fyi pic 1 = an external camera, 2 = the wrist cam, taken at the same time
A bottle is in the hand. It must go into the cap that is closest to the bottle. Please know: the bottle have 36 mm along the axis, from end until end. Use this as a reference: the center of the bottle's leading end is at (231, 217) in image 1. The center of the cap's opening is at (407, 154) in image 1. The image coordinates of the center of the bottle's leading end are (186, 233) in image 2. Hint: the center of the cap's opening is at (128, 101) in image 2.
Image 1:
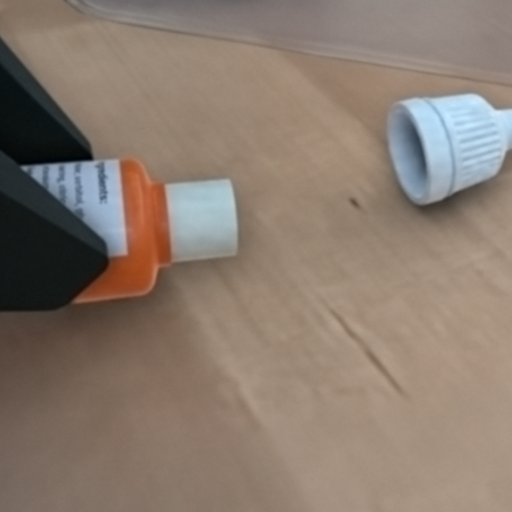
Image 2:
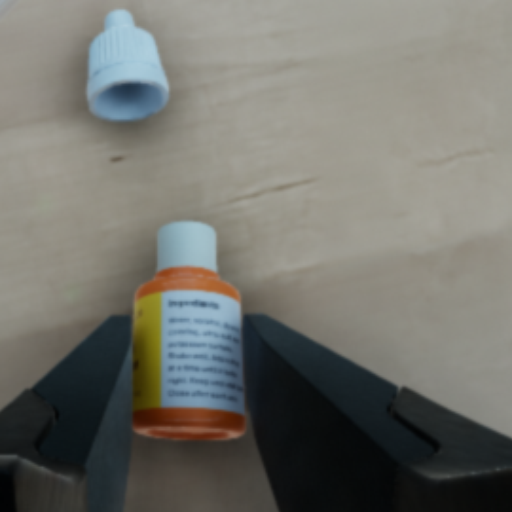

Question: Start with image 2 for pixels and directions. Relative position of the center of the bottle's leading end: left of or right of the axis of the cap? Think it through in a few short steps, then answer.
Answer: Leading end at (186, 233), cap at (128, 101)
Gap along the axis ≈ 31.1 mm
Pushed straight in, it lands at (165, 91)
Its miss has a component of 37.9 px right
Scale that way ≈ 4.85 px/mm
Offset = 37.9 / 4.85 = 7.8 mm
So: Right
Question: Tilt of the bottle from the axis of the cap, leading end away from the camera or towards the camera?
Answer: Away
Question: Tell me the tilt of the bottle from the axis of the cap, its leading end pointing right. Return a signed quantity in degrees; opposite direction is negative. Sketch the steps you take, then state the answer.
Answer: Leading end at (186, 233)
30 mm back along its center line: (187, 396)
If it were straight, that would be at (210, 397)
The difference has a component of 22.7 px left
At about 5.94 px/mm, that's 22.7 / 5.94 = 3.8 mm
Its rear end leans asin(3.8 / 30) = 7° that way, so its leading end points right
So: 7
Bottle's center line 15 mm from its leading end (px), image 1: (120, 227)
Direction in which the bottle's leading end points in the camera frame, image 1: [0.94, -0.08, 0.32]
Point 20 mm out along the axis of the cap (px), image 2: (139, 189)
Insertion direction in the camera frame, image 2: [-0.09, -0.93, 0.35]
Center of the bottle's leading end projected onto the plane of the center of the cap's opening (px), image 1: (428, 166)
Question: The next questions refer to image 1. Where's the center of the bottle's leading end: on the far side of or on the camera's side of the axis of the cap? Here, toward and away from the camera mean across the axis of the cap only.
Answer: Camera's side
